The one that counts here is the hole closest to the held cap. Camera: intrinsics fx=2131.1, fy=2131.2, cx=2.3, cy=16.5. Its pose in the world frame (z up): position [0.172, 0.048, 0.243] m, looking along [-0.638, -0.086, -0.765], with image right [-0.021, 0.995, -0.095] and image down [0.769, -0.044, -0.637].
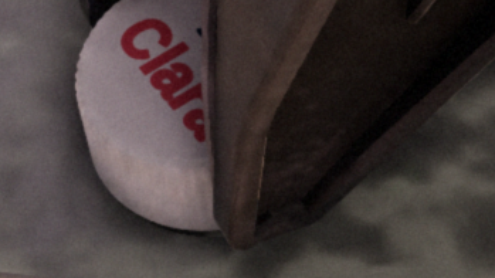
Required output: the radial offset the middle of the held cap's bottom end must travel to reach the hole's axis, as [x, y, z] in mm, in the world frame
[-0.1, 0.4, 0.0]
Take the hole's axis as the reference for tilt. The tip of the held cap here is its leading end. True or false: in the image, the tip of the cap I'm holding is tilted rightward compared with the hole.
True
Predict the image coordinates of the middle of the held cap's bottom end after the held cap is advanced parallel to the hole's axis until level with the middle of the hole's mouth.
x=210, y=133
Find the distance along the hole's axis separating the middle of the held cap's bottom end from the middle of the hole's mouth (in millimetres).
1.8 mm
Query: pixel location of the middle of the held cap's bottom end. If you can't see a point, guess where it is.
x=210, y=125
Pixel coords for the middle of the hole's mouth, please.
x=214, y=132
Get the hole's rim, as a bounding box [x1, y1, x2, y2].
[90, 36, 340, 236]
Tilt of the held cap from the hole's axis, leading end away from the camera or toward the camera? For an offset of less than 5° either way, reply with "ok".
ok
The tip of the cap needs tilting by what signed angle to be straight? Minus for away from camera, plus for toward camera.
+2.0°
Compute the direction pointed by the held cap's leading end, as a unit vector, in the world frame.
[-0.03, 0.10, -0.99]
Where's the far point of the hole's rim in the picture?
x=210, y=36
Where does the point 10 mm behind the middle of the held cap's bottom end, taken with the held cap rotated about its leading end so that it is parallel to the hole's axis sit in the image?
x=208, y=75
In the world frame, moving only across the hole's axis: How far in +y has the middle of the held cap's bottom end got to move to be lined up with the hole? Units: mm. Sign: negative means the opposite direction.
0.4
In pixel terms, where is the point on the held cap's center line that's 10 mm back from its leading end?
x=200, y=78
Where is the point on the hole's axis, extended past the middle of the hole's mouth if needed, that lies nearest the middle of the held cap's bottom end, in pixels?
x=213, y=124
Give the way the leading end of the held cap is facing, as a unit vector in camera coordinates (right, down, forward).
[0.19, 0.60, 0.77]
